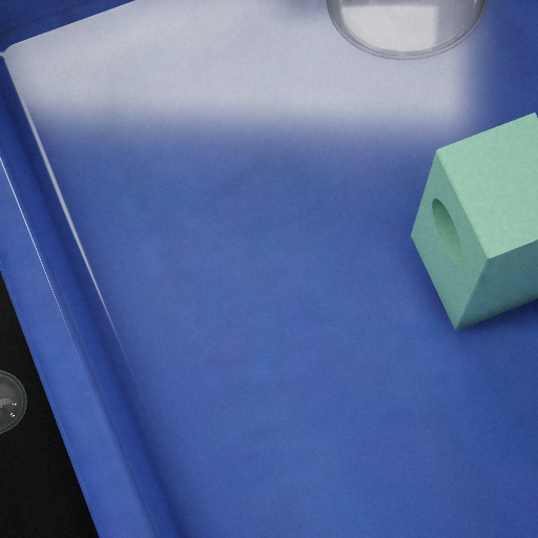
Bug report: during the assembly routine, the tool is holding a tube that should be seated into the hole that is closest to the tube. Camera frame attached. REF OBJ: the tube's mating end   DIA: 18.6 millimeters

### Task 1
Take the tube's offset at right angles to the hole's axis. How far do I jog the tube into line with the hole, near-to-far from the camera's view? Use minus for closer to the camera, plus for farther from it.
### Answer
+12 mm
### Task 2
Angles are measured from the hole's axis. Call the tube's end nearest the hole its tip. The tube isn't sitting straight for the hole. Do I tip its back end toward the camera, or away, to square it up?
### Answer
Toward
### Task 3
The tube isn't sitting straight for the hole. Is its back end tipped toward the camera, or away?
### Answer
Away
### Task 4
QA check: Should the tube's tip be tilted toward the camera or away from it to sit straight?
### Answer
The tip should be tilted 16° away from the camera.
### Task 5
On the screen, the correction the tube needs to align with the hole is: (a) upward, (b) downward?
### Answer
(b) downward
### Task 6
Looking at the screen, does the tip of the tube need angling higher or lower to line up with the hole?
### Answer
Lower
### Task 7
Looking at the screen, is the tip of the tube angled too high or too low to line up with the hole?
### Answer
Too high
